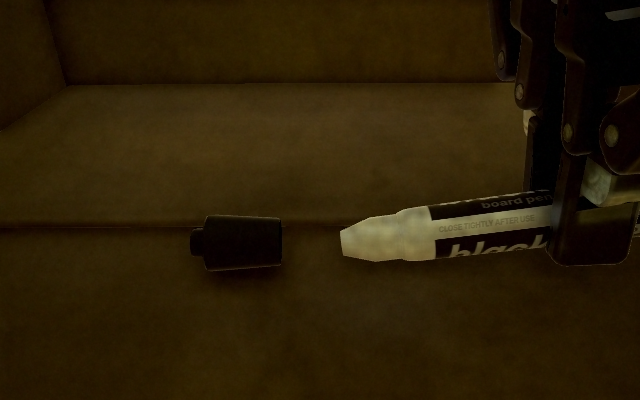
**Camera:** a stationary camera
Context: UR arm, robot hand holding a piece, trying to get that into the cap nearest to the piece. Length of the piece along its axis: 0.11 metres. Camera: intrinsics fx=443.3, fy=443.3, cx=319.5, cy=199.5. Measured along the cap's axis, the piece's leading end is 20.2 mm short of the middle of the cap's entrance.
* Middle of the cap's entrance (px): (279, 241)
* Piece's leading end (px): (341, 243)
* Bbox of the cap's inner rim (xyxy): [277, 219, 281, 264]
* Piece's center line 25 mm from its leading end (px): (418, 233)
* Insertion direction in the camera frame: [-1.00, 0.01, -0.02]
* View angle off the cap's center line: 85.7°
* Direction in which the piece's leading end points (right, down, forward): [-0.99, 0.13, 0.10]
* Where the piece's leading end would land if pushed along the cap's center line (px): (280, 244)
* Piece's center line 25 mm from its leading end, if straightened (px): (418, 242)
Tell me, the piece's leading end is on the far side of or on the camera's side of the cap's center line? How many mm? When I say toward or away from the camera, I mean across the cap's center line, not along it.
Hard to tell from this view: probably between 7.0 mm to the camera's side and 11.0 mm to the far side. A closer look or another angle would help.
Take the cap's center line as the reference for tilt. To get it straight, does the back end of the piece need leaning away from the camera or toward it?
Away from the camera
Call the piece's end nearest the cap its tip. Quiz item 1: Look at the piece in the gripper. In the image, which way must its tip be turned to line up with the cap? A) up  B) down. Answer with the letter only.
A
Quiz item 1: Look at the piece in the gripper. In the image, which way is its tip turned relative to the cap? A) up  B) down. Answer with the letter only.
B
